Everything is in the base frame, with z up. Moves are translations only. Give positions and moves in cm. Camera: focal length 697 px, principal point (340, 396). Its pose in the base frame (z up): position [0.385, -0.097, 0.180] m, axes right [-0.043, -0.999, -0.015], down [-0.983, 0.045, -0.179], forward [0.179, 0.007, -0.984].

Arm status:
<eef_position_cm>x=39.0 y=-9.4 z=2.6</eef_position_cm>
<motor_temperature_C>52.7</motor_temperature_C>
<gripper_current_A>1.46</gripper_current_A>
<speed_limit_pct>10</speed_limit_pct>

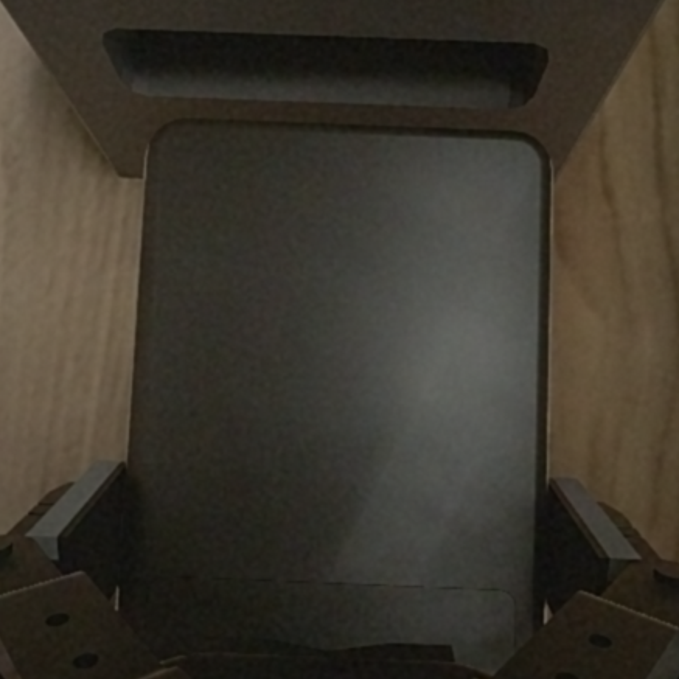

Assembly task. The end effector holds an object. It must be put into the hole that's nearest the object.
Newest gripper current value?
1.46 A
